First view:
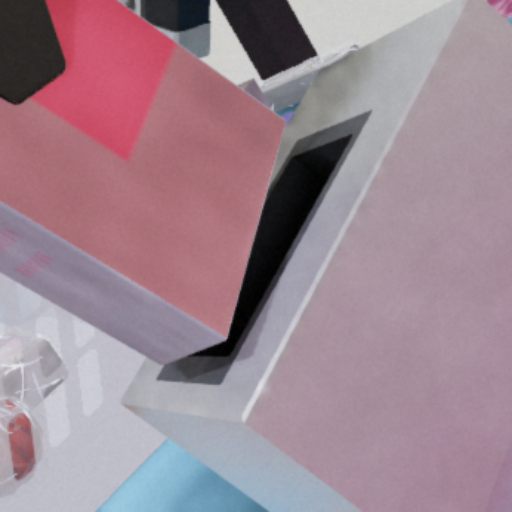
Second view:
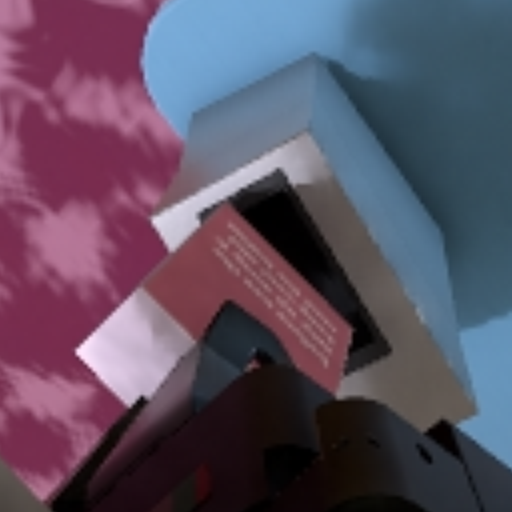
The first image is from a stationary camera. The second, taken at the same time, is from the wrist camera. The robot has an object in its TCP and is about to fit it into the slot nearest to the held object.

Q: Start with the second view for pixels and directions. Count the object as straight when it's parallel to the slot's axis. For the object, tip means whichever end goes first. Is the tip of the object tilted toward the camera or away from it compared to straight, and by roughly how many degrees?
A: Away from the camera, 4°
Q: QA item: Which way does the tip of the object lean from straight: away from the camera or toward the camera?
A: The tip leans 4° away from the camera.
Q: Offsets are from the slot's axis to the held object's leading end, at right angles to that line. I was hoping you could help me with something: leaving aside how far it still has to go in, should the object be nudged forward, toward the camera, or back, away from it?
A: back
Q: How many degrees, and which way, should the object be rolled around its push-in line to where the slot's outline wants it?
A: 15° clockwise.
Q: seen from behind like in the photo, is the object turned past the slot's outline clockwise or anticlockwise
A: anticlockwise
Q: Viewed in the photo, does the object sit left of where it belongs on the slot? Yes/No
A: Yes
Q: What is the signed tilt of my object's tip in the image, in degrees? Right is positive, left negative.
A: 6°
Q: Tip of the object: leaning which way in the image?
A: Right
